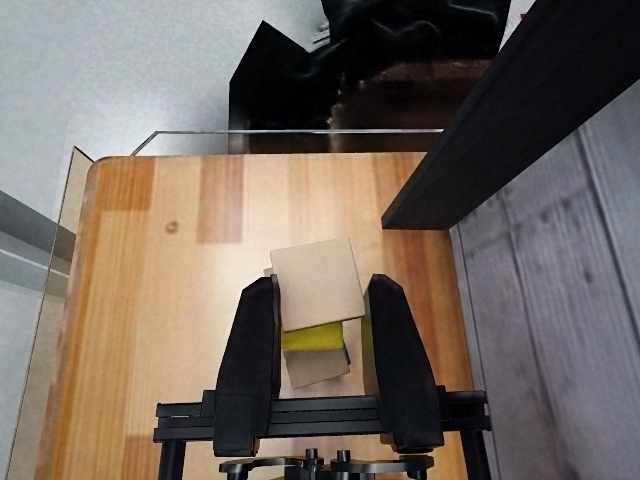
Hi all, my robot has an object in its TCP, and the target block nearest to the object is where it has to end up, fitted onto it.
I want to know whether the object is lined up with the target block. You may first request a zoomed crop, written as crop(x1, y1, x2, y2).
crop(210, 220, 380, 390)
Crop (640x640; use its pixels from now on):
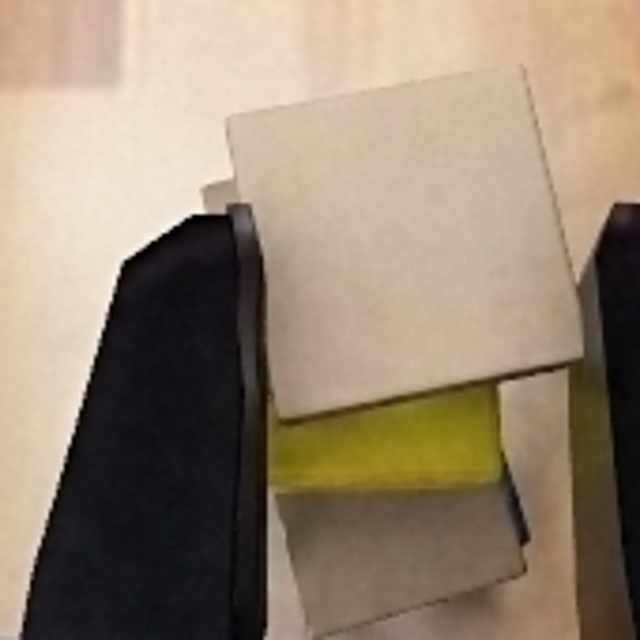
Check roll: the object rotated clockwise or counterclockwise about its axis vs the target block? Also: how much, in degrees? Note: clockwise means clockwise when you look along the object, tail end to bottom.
Counterclockwise, 11°
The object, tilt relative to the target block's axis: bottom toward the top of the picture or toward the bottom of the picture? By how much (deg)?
Up, 2°
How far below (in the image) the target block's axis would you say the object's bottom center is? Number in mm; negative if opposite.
-8.4
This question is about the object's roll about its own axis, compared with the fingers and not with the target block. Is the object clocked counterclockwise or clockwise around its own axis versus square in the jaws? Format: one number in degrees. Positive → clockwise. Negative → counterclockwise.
-11
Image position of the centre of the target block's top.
[366, 354]
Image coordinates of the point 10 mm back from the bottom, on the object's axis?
[403, 240]
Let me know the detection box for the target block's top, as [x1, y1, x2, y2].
[230, 229, 504, 488]
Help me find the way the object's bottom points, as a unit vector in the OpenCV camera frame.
[-0.07, 0.28, 0.96]
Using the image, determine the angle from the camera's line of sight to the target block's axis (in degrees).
7°
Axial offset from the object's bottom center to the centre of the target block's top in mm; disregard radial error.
Can't tell exactly from nearly end-on: roughly 10 to 27 mm. A side view would settle it.
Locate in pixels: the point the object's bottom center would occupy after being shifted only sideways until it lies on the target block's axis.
[370, 339]
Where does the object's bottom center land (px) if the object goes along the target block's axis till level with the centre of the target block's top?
[391, 279]
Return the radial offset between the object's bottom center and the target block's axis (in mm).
8.8 mm
